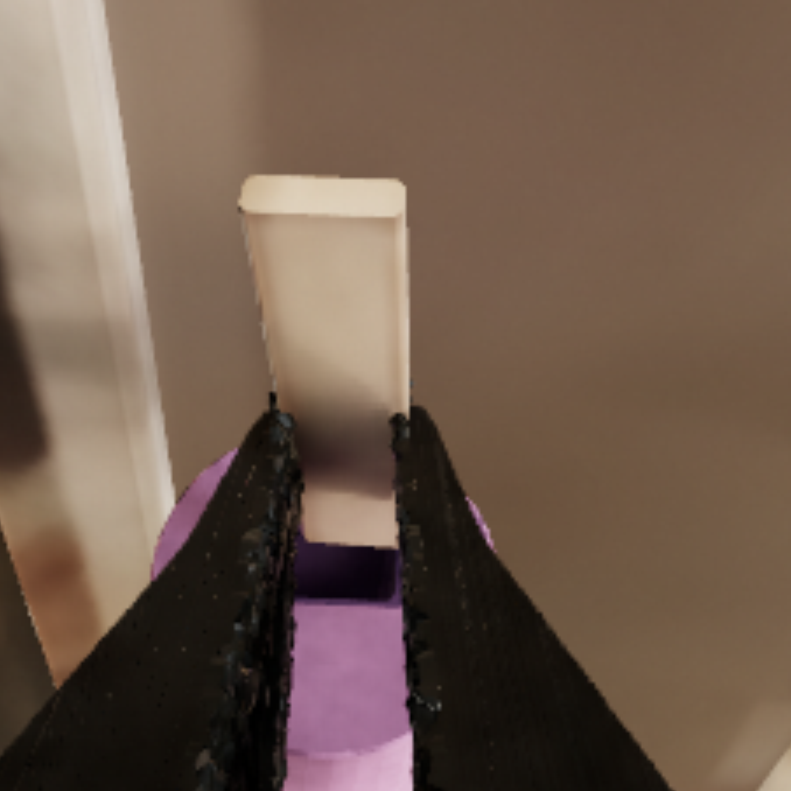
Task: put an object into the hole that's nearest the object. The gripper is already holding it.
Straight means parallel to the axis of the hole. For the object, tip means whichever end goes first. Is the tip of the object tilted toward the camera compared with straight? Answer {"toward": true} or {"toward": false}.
{"toward": false}

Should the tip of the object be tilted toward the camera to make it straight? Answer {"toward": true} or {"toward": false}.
{"toward": true}

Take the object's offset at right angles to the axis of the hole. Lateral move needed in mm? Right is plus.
-4.2 mm

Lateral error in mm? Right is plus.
4.2 mm

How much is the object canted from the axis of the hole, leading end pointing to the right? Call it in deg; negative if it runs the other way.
+6.5

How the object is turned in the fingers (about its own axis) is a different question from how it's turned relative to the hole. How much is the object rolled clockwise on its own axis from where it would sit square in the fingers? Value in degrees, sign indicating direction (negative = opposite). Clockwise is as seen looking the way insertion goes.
+5.6

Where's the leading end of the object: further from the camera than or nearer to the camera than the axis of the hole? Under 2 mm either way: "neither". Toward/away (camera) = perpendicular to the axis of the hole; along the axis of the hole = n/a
neither

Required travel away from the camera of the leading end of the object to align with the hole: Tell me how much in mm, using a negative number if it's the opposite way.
-0.9

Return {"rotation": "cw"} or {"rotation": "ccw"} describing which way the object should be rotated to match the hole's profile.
{"rotation": "ccw"}

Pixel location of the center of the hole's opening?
x=328, y=567

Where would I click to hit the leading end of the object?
x=357, y=528

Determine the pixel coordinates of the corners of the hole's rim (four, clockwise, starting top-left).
x=262, y=534, x=395, y=540, x=396, y=601, x=256, y=595

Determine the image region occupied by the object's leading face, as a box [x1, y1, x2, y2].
[303, 510, 411, 547]

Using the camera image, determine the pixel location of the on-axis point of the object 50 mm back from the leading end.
x=339, y=356

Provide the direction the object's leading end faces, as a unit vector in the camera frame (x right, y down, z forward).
[0.04, 0.71, 0.70]

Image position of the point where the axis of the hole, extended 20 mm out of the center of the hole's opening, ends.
x=335, y=501

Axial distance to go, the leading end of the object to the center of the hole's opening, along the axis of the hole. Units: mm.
11.7 mm

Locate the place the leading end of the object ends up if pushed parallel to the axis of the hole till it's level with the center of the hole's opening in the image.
x=352, y=565

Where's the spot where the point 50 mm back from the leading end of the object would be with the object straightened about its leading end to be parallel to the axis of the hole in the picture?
x=386, y=325

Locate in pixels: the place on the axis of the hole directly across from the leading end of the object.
x=332, y=530
